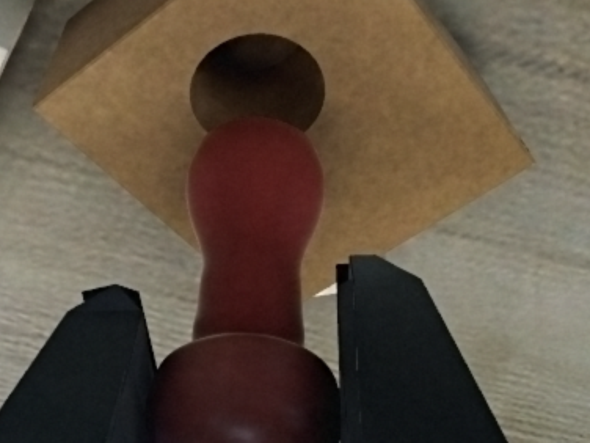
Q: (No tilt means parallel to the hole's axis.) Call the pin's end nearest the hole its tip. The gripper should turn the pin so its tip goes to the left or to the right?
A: So the tip goes to the left.
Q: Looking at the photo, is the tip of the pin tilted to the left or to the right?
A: To the right.
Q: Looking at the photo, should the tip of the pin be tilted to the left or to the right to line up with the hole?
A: To the left.
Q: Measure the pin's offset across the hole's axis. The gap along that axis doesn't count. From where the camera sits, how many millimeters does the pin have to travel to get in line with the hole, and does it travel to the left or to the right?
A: 1 mm, to the right
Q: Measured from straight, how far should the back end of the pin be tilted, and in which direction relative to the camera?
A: 12°, toward the camera
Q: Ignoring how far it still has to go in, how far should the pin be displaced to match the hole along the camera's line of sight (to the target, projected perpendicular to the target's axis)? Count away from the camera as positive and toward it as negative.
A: -9 mm
